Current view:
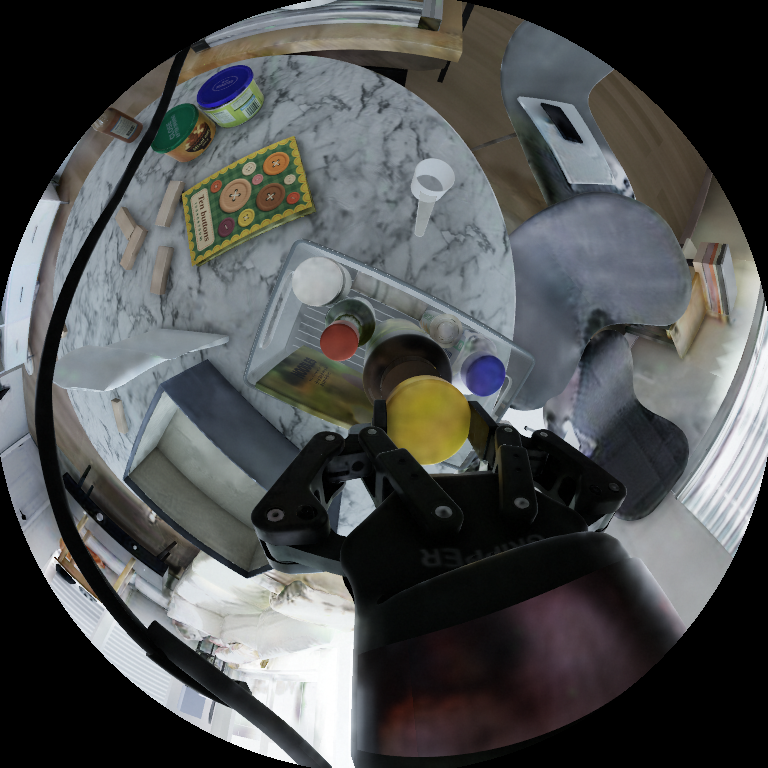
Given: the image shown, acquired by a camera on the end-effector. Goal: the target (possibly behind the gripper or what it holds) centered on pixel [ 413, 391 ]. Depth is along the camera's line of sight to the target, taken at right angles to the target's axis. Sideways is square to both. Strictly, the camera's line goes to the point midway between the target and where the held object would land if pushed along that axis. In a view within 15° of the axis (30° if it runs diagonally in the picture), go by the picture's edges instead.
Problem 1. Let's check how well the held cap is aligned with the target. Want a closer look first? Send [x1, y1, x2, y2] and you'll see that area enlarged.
[350, 340, 500, 490]
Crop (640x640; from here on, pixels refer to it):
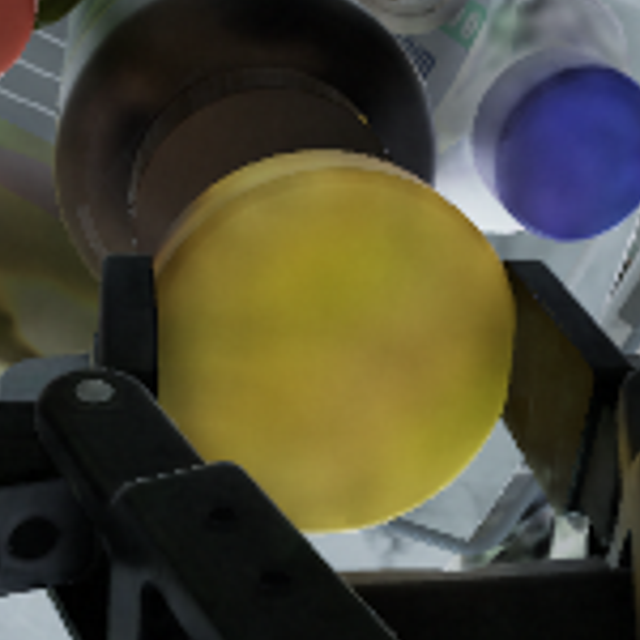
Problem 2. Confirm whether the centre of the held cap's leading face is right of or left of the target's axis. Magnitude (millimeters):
0.6 mm right
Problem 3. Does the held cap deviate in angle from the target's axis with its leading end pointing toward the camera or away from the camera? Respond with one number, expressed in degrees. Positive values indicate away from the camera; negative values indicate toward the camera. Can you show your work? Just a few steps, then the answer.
If it were straight, the held cap would be seen about 29° from end-on
It's seen about 22° from end-on
Its tail end leans 29 - 22 = 7° toward the camera, so its leading end points away from the camera
Answer: 7
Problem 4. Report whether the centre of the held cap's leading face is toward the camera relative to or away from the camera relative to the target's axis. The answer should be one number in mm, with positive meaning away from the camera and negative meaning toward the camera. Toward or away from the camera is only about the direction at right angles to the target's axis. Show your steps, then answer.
Leading end at (315, 330), target at (269, 219)
Gap along the axis ≈ 38.0 mm
Pushed straight on, it lands at (279, 235)
Its miss has a component of 17.8 px away from the camera
Scale that way ≈ 5.1 px/mm
Offset = 17.8 / 5.1 = 3.5 mm
Answer: 3.5
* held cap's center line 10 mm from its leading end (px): (328, 353)
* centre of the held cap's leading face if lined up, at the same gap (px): (304, 313)
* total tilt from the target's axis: 8°
